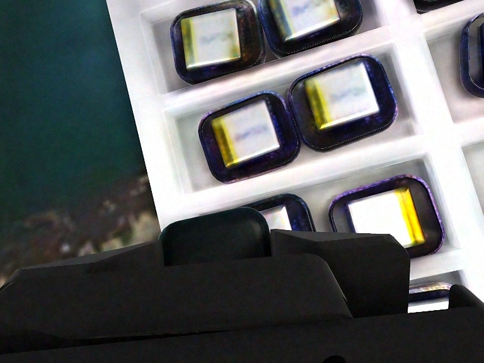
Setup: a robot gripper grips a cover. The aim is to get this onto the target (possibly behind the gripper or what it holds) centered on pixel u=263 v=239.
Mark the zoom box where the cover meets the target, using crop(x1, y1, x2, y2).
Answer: crop(130, 130, 360, 360)
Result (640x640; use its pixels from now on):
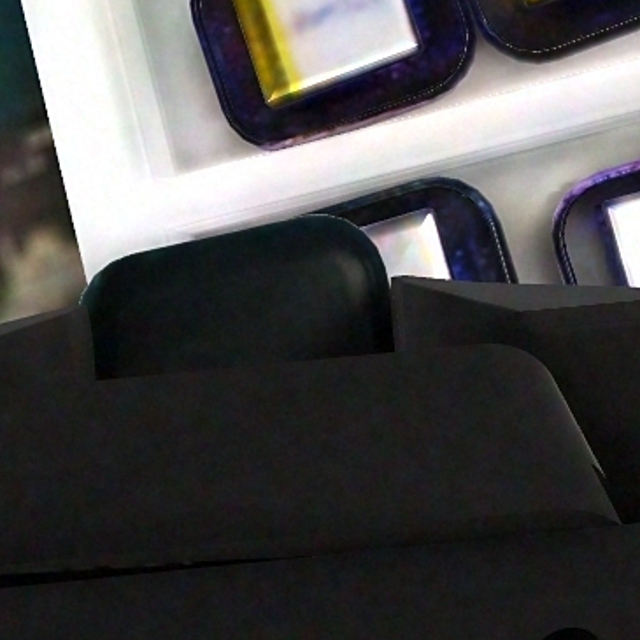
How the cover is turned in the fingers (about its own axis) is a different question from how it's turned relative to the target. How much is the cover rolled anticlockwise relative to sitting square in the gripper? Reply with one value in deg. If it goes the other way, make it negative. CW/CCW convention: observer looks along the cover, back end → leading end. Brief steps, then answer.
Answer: Across its leading end, its midline runs from (218, 234) to (274, 496)
Square in the fingers, that would run from (234, 231) to (257, 499)
So it's rolled about 7° anticlockwise
Answer: 7
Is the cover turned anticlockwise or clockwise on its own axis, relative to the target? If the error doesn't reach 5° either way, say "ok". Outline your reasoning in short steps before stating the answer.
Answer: Across its leading end, its midline runs from (218, 234) to (274, 496)
Matched to the target, that would run from (211, 236) to (281, 494)
So it's rolled about 3° clockwise
Answer: ok
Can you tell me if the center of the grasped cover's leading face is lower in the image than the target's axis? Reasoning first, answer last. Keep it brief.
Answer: Leading end at (245, 363), target at (372, 305)
Gap along the axis ≈ 32.2 mm
Pushed straight on, it lands at (292, 339)
Its miss has a component of 35.4 px toward the bottom of the picture
Scale that way ≈ 5.87 px/mm
Offset = 35.4 / 5.87 = 6.0 mm
Answer: yes
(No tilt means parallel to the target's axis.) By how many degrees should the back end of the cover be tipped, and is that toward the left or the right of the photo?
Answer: 12°, toward the left.
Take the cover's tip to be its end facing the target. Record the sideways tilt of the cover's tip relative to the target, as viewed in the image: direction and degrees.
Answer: Left, 12°
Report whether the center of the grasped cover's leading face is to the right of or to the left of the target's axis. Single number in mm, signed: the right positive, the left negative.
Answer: -13.8
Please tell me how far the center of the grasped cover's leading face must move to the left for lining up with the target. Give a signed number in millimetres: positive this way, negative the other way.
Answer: -13.8
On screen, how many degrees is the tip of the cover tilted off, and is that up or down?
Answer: 5°, down
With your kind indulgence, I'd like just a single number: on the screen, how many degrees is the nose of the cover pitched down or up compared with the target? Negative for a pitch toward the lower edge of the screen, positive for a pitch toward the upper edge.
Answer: -5°
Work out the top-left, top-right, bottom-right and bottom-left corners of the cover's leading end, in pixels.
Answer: (64, 268), (369, 200), (430, 460), (115, 534)
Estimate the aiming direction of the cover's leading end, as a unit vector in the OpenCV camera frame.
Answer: [-0.02, 0.15, 0.99]
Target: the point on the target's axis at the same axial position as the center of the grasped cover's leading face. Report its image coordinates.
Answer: (339, 323)
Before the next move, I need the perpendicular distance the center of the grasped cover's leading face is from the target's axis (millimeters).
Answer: 15.1
